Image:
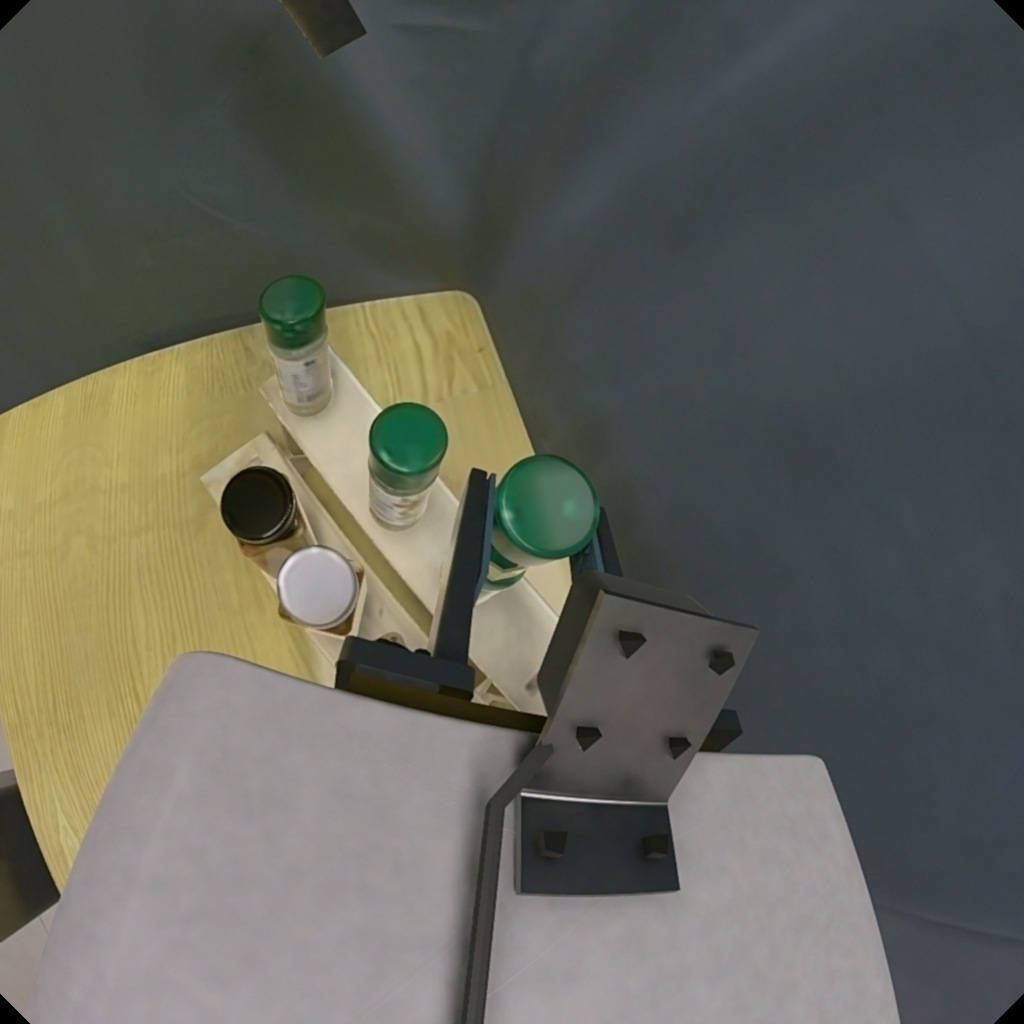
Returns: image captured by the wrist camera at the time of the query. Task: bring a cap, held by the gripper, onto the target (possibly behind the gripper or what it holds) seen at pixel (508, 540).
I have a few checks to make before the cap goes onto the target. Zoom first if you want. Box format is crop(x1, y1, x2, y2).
crop(470, 470, 640, 640)
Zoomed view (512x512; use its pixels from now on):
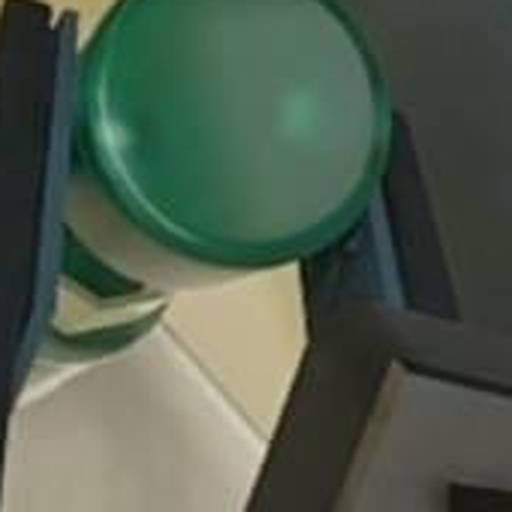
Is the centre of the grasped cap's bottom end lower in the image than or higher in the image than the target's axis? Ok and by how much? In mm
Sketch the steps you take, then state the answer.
Leading end at (182, 149), target at (115, 211)
Gap along the axis ≈ 31.0 mm
Pushed straight on, it lands at (115, 211)
Its miss has a component of 0.1 px toward the top of the picture
Scale that way ≈ 6.9 px/mm
Offset = 0.1 / 6.9 = 0.0 mm
So: 0.0 mm
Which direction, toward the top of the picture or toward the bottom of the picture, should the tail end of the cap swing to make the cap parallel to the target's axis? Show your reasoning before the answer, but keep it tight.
Leading end at (182, 149)
20 mm back along its center line: (236, 109)
If it were straight, that would be at (238, 97)
The difference has a component of 12.9 px toward the bottom of the picture
At about 8.76 px/mm, that's 12.9 / 8.76 = 1.5 mm
Its tail end leans asin(1.5 / 20) = 4° that way, so its leading end points toward the top of the picture
So: Up
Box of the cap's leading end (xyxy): [43, 13, 314, 289]
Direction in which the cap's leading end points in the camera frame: [-0.26, 0.23, 0.94]
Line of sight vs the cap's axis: 21°
